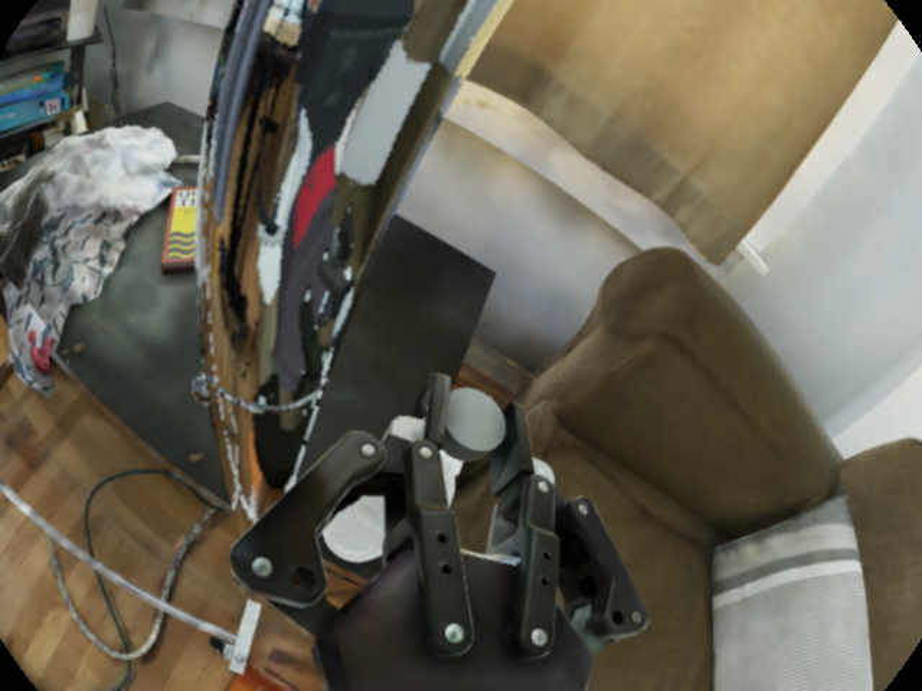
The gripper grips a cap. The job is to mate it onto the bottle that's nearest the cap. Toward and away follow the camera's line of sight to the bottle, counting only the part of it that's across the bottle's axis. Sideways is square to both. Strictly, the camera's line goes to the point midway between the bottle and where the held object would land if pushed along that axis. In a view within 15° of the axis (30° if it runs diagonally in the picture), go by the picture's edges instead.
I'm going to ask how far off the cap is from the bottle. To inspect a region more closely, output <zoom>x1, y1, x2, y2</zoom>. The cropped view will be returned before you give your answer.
<zoom>350, 370, 500, 520</zoom>
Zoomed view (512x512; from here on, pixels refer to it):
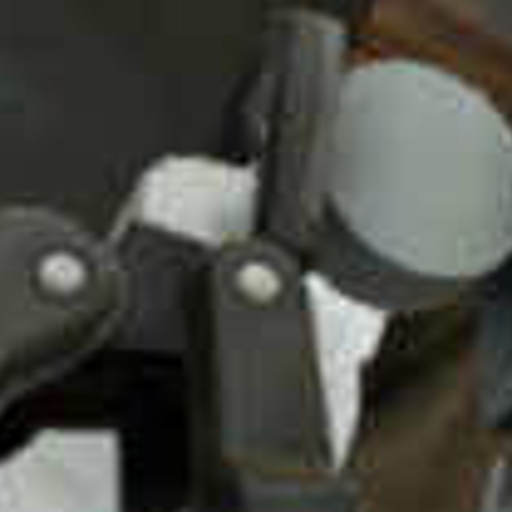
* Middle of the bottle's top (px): x=312, y=289
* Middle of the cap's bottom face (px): x=383, y=206
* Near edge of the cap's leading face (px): x=313, y=272
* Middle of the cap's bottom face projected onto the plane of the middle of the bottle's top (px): x=315, y=271
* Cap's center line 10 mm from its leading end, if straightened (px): x=421, y=171
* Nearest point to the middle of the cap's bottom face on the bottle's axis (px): x=380, y=226
